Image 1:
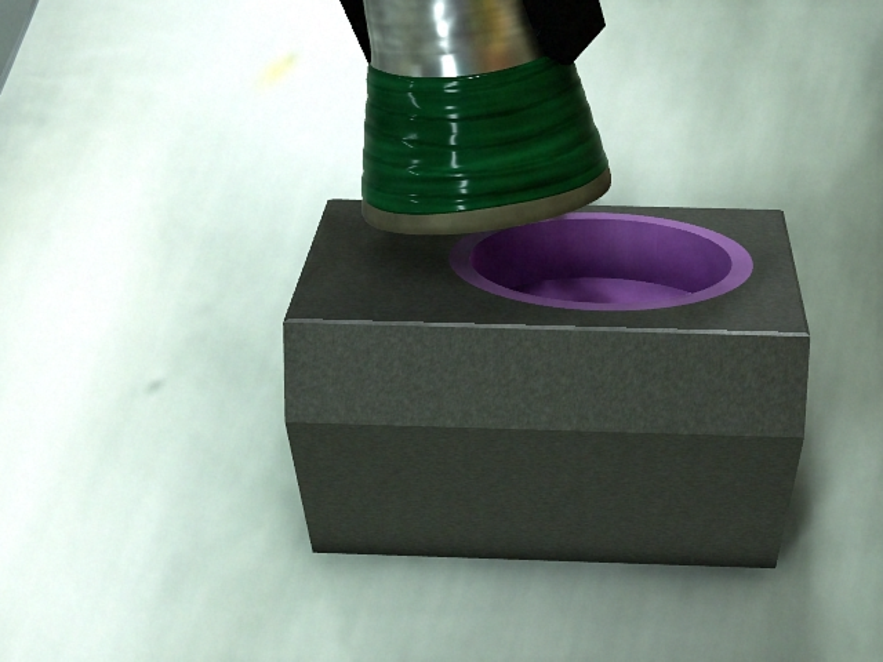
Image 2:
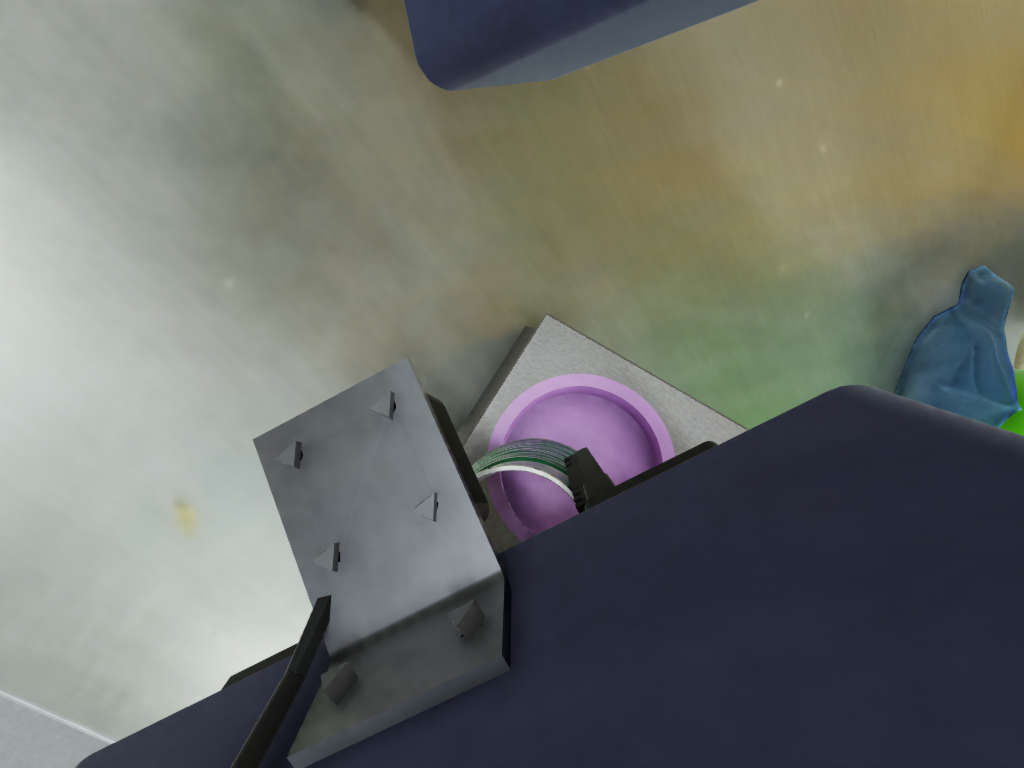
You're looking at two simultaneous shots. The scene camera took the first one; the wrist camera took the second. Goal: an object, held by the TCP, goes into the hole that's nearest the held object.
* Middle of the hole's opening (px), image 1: [600, 258]
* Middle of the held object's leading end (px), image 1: [487, 199]
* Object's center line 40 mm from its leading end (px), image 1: [464, 27]
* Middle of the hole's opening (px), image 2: [580, 465]
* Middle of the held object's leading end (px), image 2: [534, 523]
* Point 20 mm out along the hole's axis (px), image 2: [585, 461]
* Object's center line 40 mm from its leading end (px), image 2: [520, 540]
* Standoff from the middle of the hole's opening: 12.5 mm
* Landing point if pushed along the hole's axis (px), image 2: [534, 522]
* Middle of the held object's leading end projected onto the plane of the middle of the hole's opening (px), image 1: [486, 250]
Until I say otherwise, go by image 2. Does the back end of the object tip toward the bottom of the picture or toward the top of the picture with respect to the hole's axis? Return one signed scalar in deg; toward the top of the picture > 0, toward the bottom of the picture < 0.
-6
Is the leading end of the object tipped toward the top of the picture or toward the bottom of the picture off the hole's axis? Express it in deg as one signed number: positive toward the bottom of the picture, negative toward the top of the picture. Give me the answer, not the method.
-6
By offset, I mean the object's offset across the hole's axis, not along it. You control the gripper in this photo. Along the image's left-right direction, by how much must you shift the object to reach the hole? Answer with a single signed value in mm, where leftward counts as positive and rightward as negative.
-17.1 mm
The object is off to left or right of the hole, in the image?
Left
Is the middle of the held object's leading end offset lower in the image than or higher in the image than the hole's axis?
Lower
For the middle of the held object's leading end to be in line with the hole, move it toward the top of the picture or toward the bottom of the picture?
Up
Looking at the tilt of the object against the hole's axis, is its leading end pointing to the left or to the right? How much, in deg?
Right, 6°
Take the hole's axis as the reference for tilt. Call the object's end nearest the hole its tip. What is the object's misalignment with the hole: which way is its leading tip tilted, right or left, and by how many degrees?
Right, 6 degrees
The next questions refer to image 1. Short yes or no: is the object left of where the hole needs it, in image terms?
Yes
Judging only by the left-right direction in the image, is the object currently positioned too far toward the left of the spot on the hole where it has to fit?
Yes
